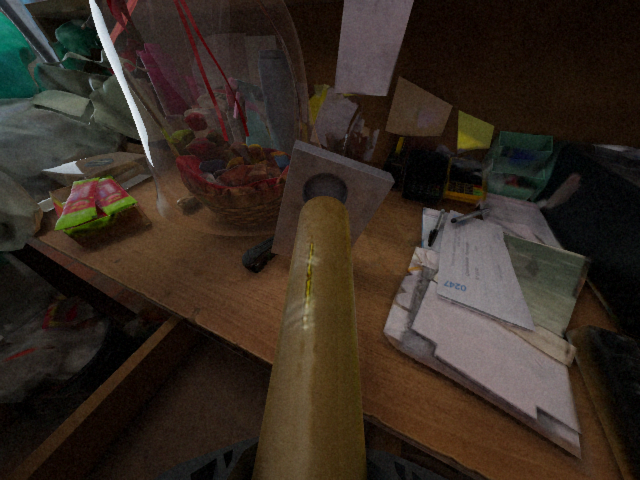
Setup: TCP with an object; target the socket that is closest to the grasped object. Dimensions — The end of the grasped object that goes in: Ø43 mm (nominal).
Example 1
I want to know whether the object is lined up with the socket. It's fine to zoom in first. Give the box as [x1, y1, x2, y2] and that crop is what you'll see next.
[130, 120, 490, 480]
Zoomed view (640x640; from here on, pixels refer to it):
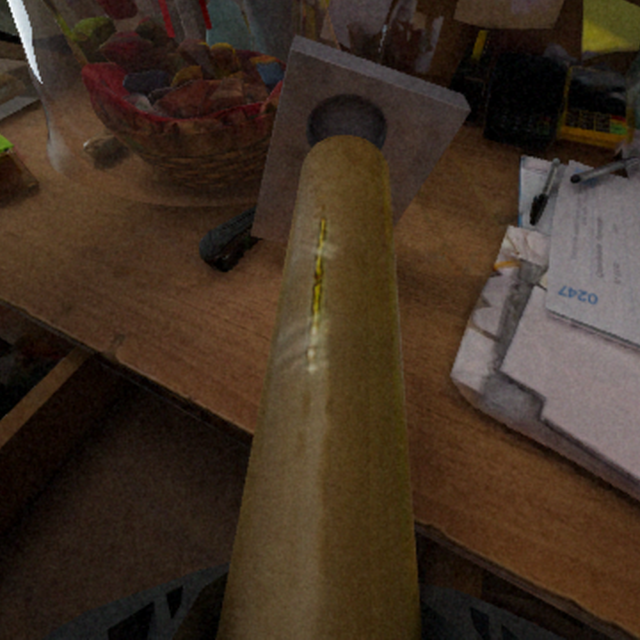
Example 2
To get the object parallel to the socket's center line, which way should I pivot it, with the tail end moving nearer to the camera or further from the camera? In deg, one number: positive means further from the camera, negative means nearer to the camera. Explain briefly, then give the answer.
If it were straight, the object would be seen about 37° from end-on
It's seen about 42° from end-on
Its tail end leans 42 - 37 = 5° further from the camera, so its leading end points nearer to the camera
=> -5
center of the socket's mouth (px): (346, 132)
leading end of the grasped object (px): (345, 168)
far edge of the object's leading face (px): (344, 195)
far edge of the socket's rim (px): (345, 165)
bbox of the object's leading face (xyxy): [305, 135, 386, 195]
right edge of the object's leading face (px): (385, 169)
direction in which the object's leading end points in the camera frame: [0.05, -0.76, 0.64]
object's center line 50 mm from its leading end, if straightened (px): (343, 244)
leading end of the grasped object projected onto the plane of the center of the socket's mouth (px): (346, 131)
